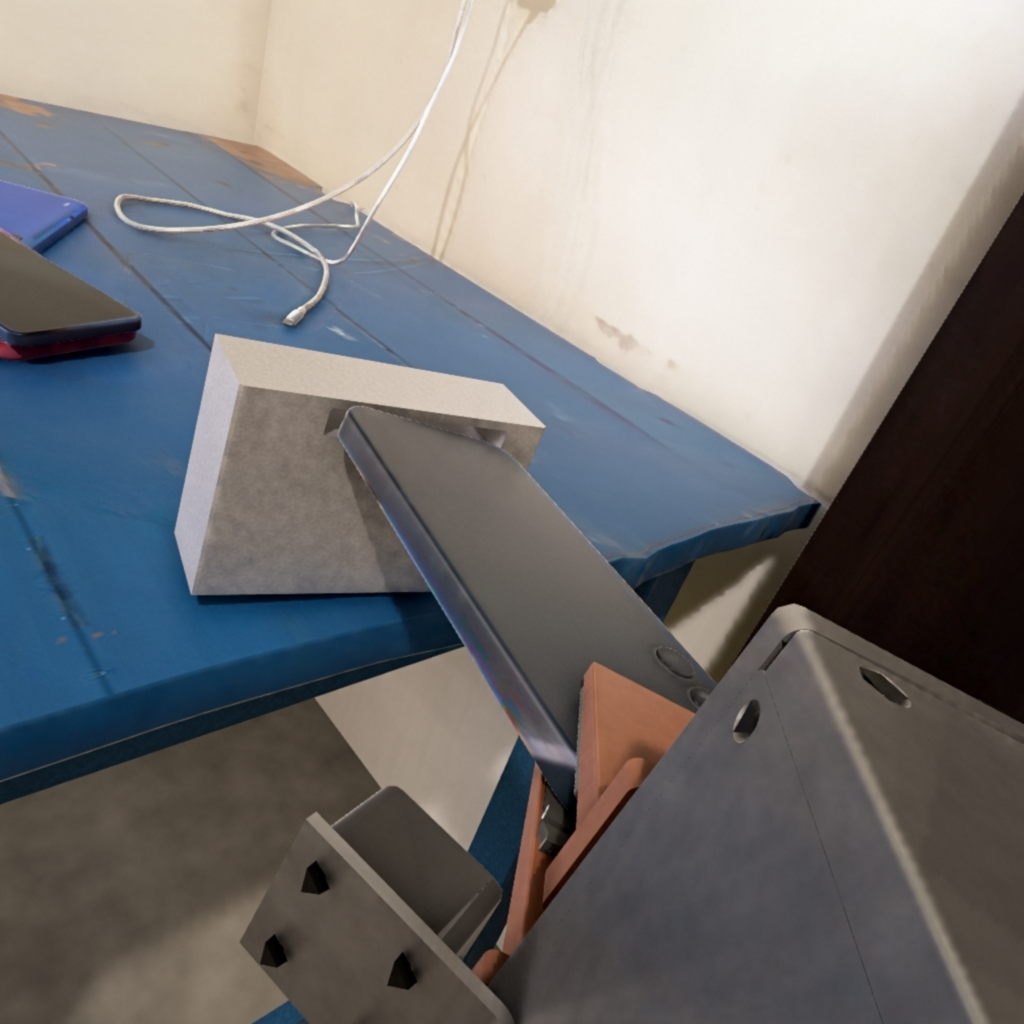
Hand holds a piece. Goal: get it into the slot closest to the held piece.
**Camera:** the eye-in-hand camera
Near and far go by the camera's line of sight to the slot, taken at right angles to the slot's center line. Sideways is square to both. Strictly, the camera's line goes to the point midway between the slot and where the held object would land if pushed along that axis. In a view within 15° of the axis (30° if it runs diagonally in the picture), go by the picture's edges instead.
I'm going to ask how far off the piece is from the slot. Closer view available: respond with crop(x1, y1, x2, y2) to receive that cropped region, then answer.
crop(250, 240, 740, 730)
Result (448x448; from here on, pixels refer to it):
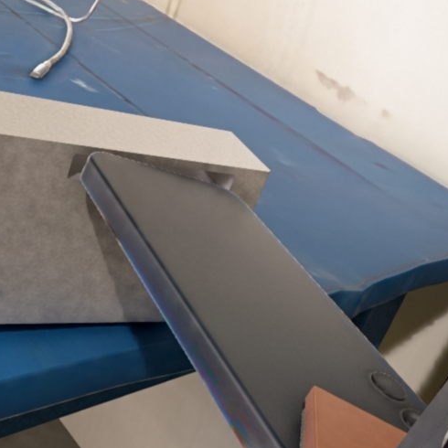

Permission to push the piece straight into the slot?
No. Turn the piece 8° counterclockwise, as seen from its rear end. Then slide it straight in.

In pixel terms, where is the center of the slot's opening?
(156, 176)

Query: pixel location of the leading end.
(158, 179)

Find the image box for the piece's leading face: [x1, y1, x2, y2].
[85, 148, 223, 205]

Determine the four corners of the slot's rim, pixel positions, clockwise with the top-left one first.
(74, 153), (235, 174), (226, 196), (66, 178)

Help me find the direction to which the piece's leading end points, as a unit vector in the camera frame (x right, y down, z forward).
[-0.46, -0.56, 0.69]

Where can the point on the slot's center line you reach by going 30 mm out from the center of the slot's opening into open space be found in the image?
(186, 215)

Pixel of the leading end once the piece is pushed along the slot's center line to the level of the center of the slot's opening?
(156, 176)

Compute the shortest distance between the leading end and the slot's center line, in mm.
0.4 mm
